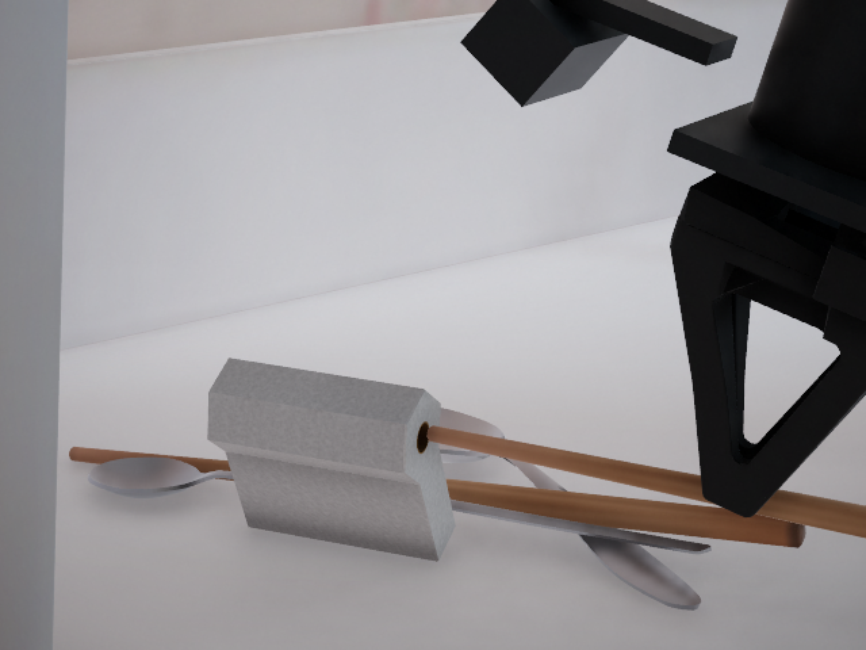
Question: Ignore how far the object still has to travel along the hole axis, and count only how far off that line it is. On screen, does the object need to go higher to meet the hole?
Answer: No
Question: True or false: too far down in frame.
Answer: False
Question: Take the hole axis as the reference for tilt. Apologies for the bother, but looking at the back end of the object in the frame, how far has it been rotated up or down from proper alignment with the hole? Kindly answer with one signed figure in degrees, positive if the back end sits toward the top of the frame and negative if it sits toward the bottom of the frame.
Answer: -2°
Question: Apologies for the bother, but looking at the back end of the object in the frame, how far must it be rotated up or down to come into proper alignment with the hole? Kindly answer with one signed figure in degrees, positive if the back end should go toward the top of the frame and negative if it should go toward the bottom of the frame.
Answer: +2°
